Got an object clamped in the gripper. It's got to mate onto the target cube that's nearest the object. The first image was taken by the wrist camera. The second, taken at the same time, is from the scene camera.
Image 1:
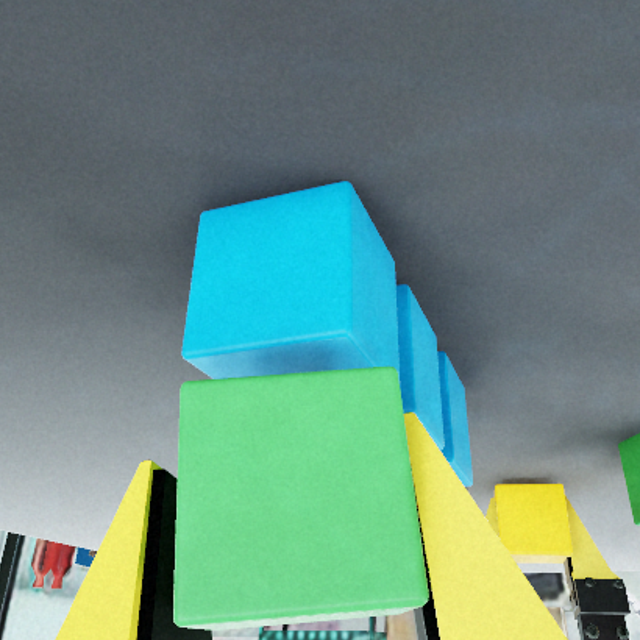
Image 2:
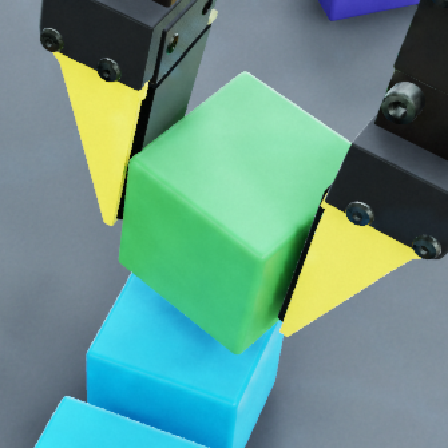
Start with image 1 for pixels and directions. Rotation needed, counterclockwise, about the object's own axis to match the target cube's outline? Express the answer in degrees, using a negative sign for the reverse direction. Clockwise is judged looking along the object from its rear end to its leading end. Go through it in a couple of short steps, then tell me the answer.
Across its leading end, its midline runs from (197, 411) to (388, 397)
Matched to the target cube, that would run from (208, 421) to (385, 386)
So it's rolled about 20° clockwise
So: 20
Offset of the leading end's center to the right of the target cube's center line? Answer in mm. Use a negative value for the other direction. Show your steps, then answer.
Leading end at (293, 404), target cube at (296, 378)
Gap along the axis ≈ 8.1 mm
Pushed straight on, it lands at (295, 356)
Its miss has a component of 2.2 px left
Scale that way ≈ 5.91 px/mm
Offset = 2.2 / 5.91 = 0.4 mm
So: -0.4
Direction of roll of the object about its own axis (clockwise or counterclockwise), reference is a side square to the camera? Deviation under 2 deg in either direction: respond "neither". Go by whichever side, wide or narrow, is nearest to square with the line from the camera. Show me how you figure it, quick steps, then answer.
Across its leading end, its midline runs from (197, 411) to (388, 397)
Square to the camera, that would run from (197, 411) to (388, 398)
So it's rolled about 1° counterclockwise
So: neither
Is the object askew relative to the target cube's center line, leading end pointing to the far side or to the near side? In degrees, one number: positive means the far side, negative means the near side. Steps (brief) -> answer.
Leading end at (293, 404)
20 mm back along its center line: (301, 541)
If it were straight, that would be at (288, 541)
The difference has a component of 0.3 px to the far side
At about 1.04 px/mm, that's 0.3 / 1.04 = 0.3 mm
Its rear end leans asin(0.3 / 20) = 1° that way, so its leading end points to the near side
So: -1
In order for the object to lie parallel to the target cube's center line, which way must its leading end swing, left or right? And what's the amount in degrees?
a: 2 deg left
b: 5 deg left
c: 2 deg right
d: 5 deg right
d
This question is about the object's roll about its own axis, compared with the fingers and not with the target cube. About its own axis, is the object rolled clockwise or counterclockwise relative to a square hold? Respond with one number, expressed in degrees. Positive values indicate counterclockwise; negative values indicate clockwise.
-12
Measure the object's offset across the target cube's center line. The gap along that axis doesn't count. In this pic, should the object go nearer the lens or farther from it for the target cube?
Farther
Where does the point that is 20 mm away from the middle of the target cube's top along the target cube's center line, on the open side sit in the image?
(292, 497)
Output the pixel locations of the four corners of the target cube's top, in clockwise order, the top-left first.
(176, 357), (350, 333), (402, 397), (256, 412)
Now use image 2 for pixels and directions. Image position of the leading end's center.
(229, 264)
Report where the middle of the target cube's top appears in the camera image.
(189, 321)
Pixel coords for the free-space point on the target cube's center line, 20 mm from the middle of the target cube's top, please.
(195, 251)
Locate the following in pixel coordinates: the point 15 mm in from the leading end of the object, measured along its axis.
(240, 214)
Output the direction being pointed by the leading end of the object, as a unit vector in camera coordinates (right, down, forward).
[0.05, 0.52, 0.86]
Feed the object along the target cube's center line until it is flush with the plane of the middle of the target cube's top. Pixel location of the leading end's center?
(226, 291)
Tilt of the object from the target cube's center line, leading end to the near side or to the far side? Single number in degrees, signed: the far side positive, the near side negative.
4
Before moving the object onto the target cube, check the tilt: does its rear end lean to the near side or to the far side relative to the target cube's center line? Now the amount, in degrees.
4 deg to the near side
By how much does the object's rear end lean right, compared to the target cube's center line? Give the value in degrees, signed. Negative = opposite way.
4
